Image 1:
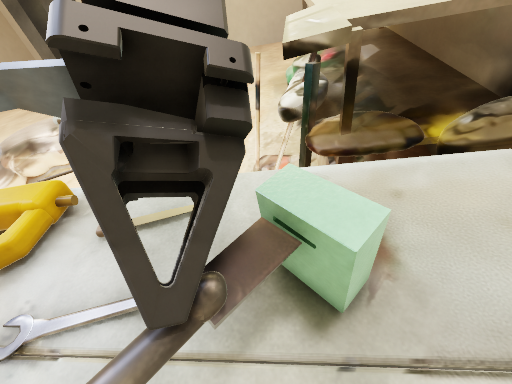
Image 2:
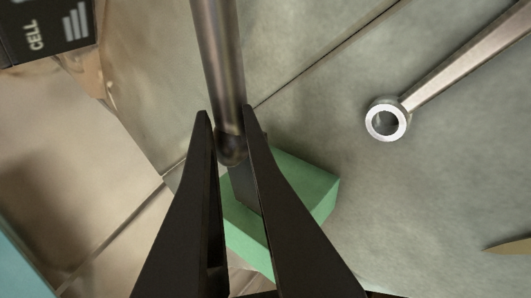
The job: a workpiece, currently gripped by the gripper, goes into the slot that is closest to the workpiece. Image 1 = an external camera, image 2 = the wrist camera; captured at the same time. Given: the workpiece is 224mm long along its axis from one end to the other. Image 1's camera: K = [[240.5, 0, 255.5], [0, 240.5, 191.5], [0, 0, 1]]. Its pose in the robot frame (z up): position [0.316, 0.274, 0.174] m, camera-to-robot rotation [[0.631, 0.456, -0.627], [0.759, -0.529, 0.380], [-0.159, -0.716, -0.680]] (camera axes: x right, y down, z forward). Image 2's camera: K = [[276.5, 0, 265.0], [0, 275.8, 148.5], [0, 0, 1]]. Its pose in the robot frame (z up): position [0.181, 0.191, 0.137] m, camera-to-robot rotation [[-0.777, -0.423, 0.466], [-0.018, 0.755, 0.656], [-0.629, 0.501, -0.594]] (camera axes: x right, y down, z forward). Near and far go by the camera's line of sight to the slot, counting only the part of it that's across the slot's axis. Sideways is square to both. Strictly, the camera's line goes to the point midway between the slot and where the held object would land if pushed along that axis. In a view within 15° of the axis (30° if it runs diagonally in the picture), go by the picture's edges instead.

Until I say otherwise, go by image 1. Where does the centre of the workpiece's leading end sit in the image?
(280, 229)
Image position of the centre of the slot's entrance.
(292, 231)
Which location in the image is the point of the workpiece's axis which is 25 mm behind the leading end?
(250, 258)
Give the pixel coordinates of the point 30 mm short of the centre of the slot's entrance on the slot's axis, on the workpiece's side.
(256, 266)
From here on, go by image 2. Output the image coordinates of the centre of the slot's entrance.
(254, 208)
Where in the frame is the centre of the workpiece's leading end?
(254, 210)
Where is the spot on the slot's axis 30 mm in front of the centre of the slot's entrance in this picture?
(250, 173)
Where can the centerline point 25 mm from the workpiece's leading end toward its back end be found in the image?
(249, 180)
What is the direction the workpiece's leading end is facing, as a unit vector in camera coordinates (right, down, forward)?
[0.09, 0.78, 0.62]
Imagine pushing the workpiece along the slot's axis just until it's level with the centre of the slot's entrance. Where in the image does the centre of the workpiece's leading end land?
(254, 216)
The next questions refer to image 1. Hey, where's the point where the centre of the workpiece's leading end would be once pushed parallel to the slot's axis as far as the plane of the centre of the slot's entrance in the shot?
(287, 223)
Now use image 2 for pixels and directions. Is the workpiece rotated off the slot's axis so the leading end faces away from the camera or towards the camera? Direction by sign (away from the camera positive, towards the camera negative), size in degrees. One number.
-1
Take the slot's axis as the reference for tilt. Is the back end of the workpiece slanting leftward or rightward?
It slants leftward.
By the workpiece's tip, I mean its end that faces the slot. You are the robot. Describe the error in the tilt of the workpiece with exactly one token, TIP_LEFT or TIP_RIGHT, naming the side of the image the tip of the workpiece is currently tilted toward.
TIP_RIGHT
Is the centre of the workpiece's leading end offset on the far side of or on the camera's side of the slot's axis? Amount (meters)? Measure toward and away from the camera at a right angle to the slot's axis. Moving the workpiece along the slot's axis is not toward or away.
0.006 m to the camera's side
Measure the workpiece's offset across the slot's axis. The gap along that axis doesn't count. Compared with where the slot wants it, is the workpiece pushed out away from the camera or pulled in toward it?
Pulled in
